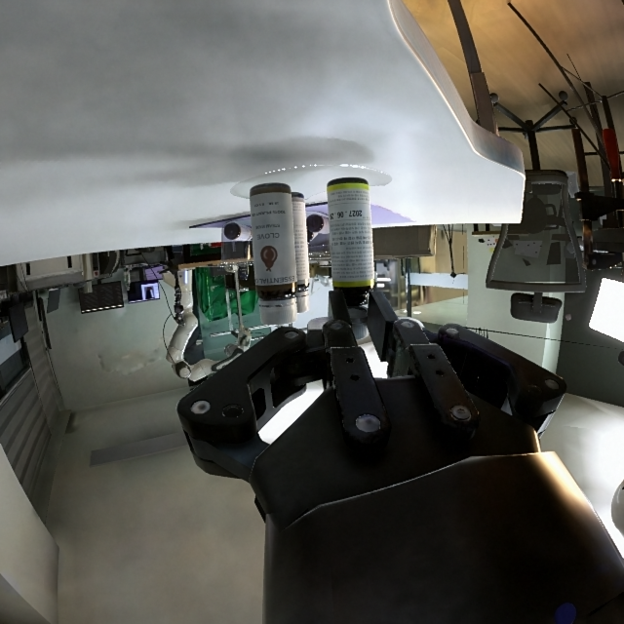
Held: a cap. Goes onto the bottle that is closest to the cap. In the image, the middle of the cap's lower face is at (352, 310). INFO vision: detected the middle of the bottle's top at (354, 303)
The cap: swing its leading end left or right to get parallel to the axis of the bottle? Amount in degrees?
5.4 deg left
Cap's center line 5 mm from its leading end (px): (352, 318)
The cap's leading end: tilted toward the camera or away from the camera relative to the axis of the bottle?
Toward
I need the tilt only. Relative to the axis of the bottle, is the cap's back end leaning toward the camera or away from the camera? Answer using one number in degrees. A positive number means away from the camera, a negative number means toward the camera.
10.7
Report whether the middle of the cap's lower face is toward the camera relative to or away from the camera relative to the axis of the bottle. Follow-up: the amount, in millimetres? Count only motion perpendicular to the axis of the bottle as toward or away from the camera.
Unclear from this view: probably between 8.0 mm toward and 6.0 mm away. I'd look again from closer, or from another side.
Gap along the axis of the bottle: 3.8 mm
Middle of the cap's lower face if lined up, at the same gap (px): (354, 310)
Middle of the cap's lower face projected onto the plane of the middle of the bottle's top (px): (352, 304)
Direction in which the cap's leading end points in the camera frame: [0.01, -0.93, -0.38]
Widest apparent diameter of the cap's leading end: 38 px
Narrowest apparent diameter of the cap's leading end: 14 px
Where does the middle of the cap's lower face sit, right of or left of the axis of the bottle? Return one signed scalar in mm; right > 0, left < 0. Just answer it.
-1.1
